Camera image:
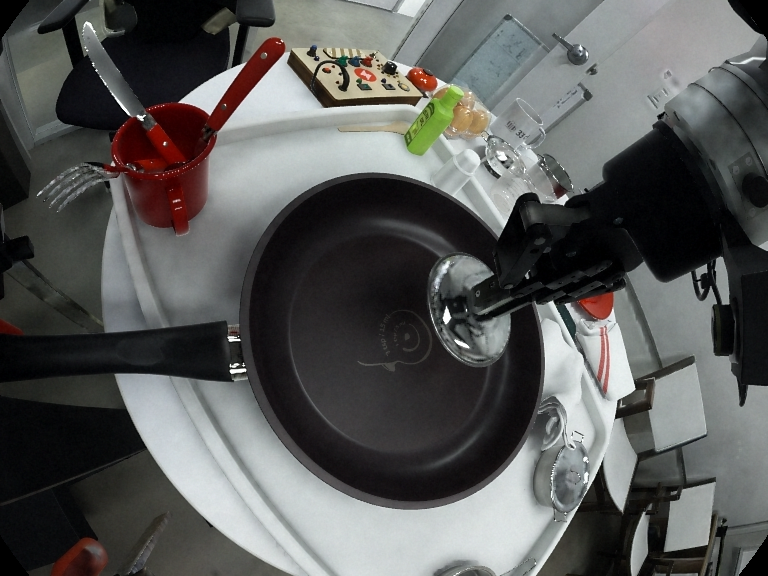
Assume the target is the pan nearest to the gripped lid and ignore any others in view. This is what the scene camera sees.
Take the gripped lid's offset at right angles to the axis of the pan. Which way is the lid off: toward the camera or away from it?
Away from the camera, 13.9 mm.

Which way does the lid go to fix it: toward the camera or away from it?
Toward the camera, 13.9 mm.

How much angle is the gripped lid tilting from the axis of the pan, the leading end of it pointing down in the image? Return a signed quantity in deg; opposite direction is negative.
-4

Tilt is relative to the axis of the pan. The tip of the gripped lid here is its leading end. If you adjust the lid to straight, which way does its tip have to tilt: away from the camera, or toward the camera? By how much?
Away from the camera, 2 degrees

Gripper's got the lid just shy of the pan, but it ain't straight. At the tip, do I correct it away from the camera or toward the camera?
Away
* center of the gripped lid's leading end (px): (472, 308)
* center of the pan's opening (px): (433, 321)
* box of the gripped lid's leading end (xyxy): [425, 253, 509, 367]
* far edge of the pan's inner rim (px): (520, 279)
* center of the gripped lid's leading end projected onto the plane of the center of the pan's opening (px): (446, 320)
